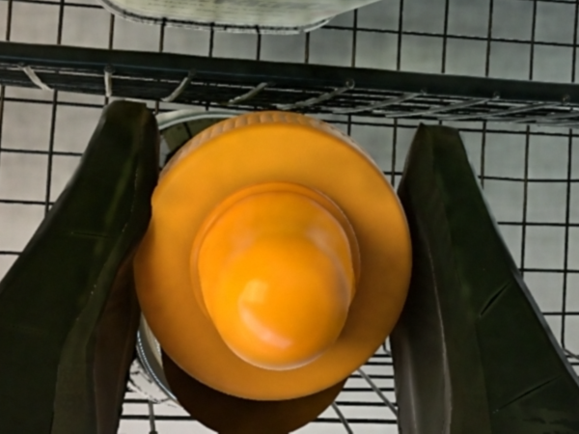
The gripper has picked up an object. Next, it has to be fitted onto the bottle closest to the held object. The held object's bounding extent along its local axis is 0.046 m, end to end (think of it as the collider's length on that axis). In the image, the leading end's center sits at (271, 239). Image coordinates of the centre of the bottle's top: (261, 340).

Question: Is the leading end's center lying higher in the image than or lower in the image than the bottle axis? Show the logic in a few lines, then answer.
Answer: Leading end at (271, 239), bottle at (261, 340)
Gap along the axis ≈ 5.4 mm
Pushed straight on, it lands at (266, 233)
Its miss has a component of 106.5 px up in the image
Scale that way ≈ 7.8 px/mm
Offset = 106.5 / 7.8 = 13.7 mm
=> higher
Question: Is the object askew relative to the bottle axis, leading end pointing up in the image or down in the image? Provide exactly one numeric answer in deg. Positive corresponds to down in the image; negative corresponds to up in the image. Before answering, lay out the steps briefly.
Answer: Leading end at (271, 239)
30 mm back along its center line: (279, 281)
If it were straight, that would be at (312, 279)
The difference has a component of 1.3 px down in the image
At about 10.28 px/mm, that's 1.3 / 10.28 = 0.1 mm
Its rear end leans asin(0.1 / 30) = 0° that way
=> 0
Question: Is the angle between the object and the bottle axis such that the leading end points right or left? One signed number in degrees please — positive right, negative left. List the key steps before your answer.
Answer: Leading end at (271, 239)
30 mm back along its center line: (279, 281)
If it were straight, that would be at (312, 279)
The difference has a component of 32.6 px left
At about 10.18 px/mm, that's 32.6 / 10.18 = 3.2 mm
Its rear end leans asin(3.2 / 30) = 6° that way, so its leading end points right
=> 6
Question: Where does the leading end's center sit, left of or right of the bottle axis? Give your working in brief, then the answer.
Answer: Leading end at (271, 239), bottle at (261, 340)
Gap along the axis ≈ 5.4 mm
Pushed straight on, it lands at (266, 233)
Its miss has a component of 4.7 px right
Scale that way ≈ 7.77 px/mm
Offset = 4.7 / 7.77 = 0.6 mm
=> right
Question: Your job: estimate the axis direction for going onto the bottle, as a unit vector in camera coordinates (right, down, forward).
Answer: [-0.24, 0.02, 0.97]
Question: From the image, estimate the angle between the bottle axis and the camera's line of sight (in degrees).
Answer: 14°
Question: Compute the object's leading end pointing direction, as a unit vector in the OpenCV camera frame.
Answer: [-0.14, 0.02, 0.99]
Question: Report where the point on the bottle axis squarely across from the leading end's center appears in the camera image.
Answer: (266, 349)
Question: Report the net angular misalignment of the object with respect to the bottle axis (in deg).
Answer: 6°
